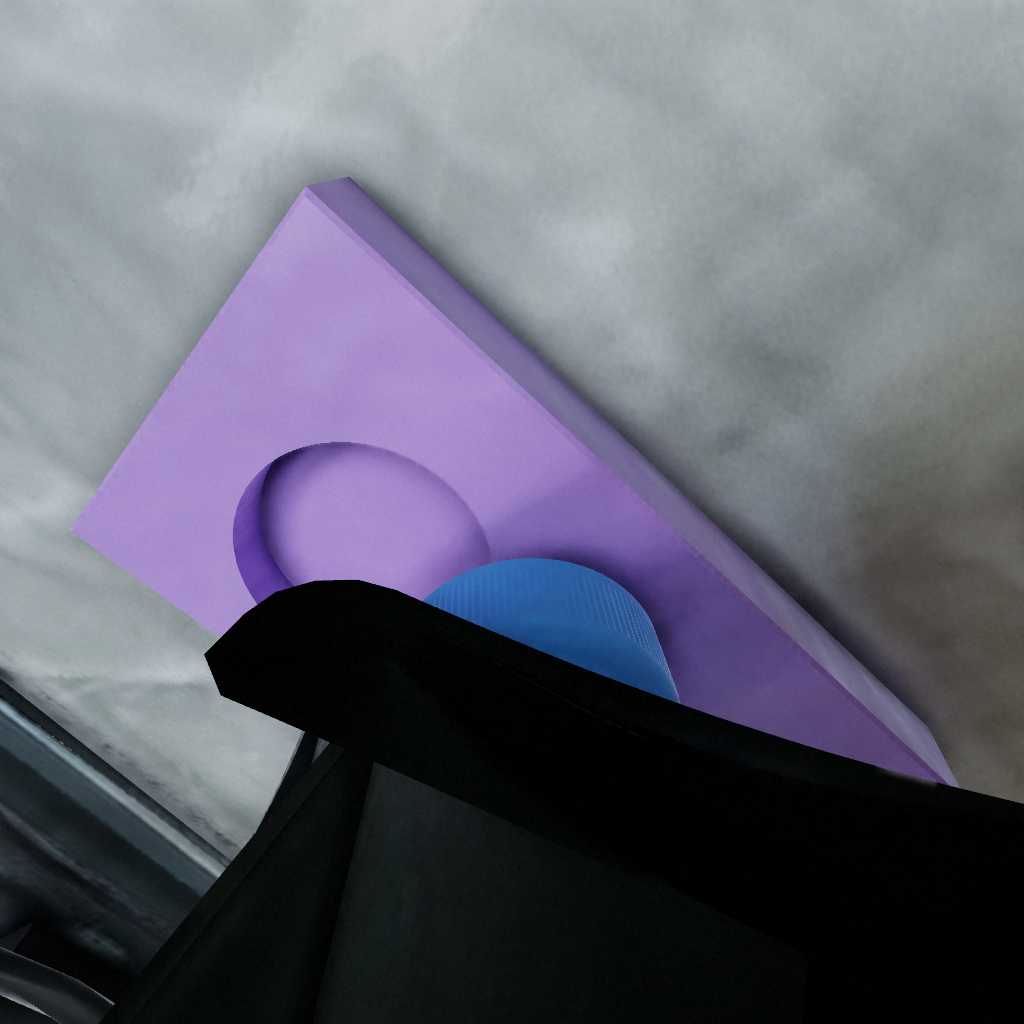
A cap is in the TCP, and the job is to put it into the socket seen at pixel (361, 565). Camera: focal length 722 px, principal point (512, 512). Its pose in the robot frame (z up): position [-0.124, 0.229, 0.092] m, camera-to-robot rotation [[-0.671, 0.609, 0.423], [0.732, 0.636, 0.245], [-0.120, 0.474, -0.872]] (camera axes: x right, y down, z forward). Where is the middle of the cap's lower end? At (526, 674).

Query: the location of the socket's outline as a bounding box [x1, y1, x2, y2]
[232, 442, 492, 668]
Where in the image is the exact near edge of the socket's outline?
(390, 450)
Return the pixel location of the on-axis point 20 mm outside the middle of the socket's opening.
(305, 665)
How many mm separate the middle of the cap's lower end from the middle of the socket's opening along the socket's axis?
9.0 mm
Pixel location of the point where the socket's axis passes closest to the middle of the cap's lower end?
(339, 605)
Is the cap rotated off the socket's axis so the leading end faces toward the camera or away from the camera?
away
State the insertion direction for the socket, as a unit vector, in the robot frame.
[0.00, 0.00, -1.00]
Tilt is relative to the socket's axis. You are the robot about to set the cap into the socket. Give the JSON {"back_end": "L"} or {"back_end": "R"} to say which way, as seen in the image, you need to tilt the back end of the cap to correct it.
{"back_end": "L"}
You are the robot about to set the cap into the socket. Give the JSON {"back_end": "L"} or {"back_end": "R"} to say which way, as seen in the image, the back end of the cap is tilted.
{"back_end": "R"}
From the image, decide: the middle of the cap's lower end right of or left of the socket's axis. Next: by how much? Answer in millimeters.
24.3 mm right
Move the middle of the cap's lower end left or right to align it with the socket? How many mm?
24.3 mm left
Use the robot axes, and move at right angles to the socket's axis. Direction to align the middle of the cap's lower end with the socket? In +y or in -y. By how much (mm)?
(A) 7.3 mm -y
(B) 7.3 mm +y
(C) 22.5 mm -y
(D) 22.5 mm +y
C
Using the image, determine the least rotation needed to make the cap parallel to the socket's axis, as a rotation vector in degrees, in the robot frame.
[6, 8, 0]
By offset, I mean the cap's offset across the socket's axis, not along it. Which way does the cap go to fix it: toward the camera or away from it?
Toward the camera, 1.0 mm.
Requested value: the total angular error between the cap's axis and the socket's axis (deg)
10.0
